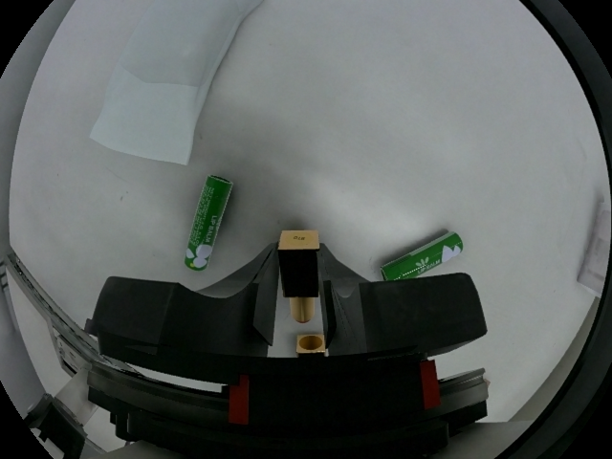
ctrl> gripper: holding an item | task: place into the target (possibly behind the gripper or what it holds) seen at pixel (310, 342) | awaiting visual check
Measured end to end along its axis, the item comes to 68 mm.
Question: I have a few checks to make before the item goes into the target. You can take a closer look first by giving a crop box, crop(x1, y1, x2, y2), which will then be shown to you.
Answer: crop(210, 190, 370, 350)
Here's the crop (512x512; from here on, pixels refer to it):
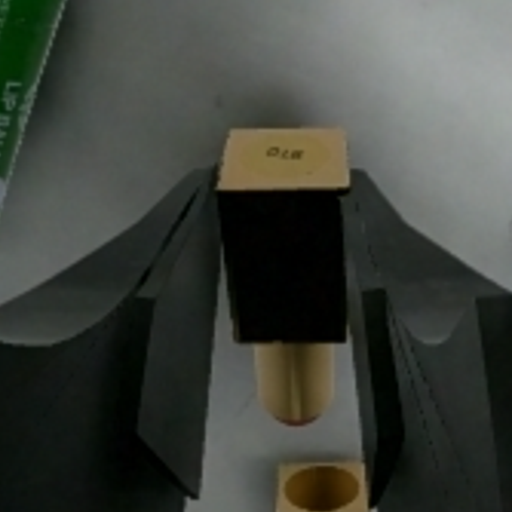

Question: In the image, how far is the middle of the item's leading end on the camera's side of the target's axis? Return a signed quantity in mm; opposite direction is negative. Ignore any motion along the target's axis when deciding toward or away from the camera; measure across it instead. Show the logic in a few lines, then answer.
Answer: Leading end at x=296, y=408, target at x=321, y=488
Gap along the axis ≈ 27.3 mm
Pushed straight in, it lands at x=302, y=495
Its miss has a component of 6.5 px closer to the camera
Scale that way ≈ 2.44 px/mm
Offset = 6.5 / 2.44 = 2.7 mm
=> 2.7

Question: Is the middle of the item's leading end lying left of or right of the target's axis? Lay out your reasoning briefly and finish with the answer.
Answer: Leading end at x=296, y=408, target at x=321, y=488
Gap along the axis ≈ 27.3 mm
Pushed straight in, it lands at x=302, y=495
Its miss has a component of 19.6 px left
Scale that way ≈ 3.96 px/mm
Offset = 19.6 / 3.96 = 4.9 mm
=> Left

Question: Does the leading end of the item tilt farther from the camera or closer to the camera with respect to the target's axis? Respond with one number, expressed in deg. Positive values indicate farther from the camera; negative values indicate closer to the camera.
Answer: 15

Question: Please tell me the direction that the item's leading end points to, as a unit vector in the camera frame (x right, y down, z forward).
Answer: [0.03, 0.89, 0.45]

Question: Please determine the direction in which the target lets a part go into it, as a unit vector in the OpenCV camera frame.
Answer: [0.05, 0.98, 0.21]

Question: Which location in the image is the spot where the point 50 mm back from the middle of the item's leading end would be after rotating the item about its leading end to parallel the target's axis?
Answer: x=285, y=207
